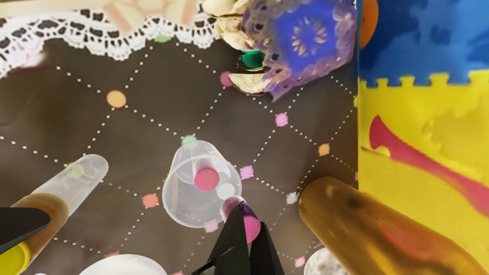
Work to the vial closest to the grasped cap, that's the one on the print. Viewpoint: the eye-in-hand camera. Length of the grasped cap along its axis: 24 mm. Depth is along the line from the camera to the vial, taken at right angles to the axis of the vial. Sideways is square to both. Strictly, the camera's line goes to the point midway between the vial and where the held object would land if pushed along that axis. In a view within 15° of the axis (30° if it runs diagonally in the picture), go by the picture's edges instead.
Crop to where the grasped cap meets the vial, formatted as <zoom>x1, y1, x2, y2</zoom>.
<zoom>190, 150, 290, 250</zoom>
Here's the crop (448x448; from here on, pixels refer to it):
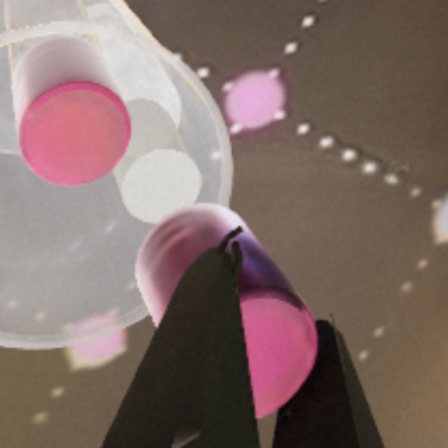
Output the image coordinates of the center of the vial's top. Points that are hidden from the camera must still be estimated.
[161, 186]
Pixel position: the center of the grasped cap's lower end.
[195, 260]
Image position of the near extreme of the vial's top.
[146, 153]
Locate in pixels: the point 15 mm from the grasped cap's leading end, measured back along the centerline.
[230, 318]
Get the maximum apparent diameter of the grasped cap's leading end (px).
125
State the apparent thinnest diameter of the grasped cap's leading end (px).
105
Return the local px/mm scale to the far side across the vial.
5.7
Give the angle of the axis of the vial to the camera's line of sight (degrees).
29
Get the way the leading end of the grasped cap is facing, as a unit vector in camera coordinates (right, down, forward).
[-0.33, -0.16, 0.93]
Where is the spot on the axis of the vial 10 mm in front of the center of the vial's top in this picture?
[175, 217]
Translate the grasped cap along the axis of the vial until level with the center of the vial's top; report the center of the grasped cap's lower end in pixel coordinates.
[167, 197]
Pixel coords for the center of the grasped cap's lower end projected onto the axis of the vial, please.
[189, 249]
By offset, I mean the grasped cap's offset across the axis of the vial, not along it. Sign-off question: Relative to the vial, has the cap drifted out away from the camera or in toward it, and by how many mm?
Out away from the camera, 2.1 mm
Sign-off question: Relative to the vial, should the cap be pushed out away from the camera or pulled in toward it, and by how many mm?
In toward the camera, 2.1 mm
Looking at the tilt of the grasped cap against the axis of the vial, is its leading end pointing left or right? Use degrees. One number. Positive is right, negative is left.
-4
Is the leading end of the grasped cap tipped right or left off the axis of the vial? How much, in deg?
4° left
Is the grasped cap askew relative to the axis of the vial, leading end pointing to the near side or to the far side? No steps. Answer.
Far side
